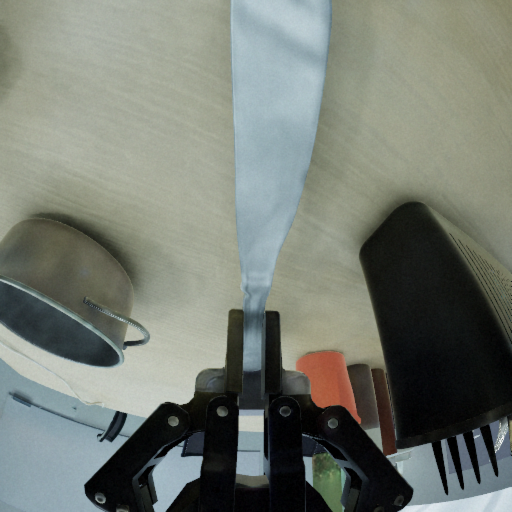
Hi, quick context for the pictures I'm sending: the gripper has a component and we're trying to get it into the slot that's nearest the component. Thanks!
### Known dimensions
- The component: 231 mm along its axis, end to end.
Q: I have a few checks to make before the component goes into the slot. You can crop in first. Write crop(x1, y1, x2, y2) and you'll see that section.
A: crop(210, 300, 310, 400)
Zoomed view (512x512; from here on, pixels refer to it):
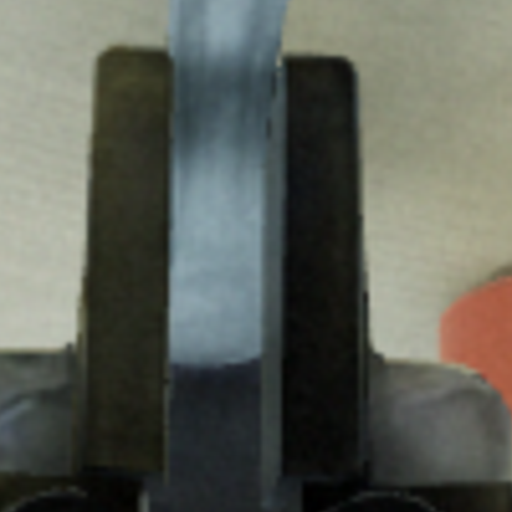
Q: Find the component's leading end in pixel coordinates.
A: (201, 358)
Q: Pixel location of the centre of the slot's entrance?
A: (236, 369)
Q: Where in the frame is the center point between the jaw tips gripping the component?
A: (224, 89)
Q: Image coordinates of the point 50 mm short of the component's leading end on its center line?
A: (213, 228)
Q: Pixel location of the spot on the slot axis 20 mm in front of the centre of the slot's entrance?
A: (248, 327)
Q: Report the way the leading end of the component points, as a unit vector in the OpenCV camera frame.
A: [-0.05, 0.67, 0.74]
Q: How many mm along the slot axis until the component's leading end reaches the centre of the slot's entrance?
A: Unclear at this size: probably 0 to 21 mm. A closer look would help.
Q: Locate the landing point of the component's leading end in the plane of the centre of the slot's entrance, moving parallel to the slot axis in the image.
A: (200, 364)
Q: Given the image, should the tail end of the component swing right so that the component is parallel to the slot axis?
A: Yes
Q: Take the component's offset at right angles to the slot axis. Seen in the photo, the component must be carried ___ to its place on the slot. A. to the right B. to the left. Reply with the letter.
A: A
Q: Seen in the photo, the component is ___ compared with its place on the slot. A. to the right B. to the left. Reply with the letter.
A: B
